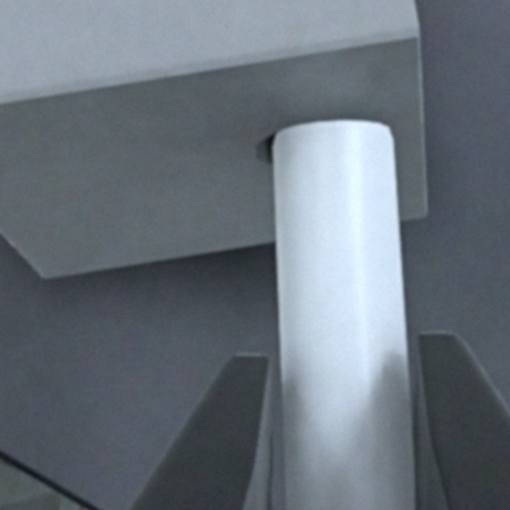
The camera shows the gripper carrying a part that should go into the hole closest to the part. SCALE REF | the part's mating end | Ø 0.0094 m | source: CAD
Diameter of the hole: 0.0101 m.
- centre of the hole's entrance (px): [312, 144]
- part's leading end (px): [332, 132]
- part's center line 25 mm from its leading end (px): [349, 470]
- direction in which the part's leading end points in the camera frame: [-0.05, -0.94, 0.35]
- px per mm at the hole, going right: 11.7
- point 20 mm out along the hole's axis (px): [346, 383]
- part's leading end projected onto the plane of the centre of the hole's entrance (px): [328, 101]
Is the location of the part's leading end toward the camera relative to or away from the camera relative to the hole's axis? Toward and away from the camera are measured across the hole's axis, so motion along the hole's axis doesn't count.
toward
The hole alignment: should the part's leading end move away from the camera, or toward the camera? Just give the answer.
away
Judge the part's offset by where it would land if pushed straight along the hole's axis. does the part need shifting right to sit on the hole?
no
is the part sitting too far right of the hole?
yes
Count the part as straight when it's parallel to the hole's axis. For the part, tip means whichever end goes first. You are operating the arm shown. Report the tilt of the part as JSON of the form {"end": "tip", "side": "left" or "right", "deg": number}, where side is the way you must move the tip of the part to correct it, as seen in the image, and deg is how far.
{"end": "tip", "side": "left", "deg": 6}
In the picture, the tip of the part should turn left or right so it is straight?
left
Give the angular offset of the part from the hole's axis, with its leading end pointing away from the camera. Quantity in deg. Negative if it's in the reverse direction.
-9
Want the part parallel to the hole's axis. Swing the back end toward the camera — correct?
yes
